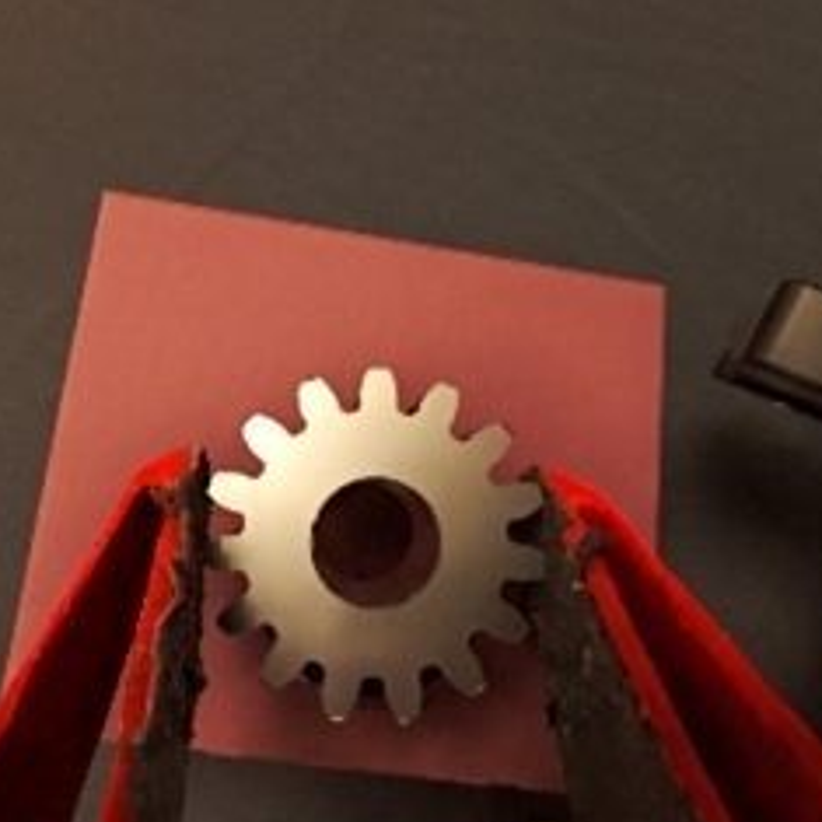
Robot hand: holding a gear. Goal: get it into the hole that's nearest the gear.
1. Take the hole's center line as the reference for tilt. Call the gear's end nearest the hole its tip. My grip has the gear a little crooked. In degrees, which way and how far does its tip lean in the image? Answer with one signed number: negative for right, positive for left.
-7°

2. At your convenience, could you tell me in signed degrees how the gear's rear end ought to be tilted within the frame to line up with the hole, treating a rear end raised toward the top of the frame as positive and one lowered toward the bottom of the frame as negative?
+7°

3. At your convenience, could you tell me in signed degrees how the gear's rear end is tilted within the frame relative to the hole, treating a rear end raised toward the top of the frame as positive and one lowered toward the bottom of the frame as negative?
-7°

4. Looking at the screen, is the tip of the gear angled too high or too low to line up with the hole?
Too high

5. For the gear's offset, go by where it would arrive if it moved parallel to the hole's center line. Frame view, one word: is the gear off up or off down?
up

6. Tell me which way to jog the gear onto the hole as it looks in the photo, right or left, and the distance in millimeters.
Right, 6 millimeters

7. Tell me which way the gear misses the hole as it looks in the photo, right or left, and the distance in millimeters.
Left, 6 millimeters
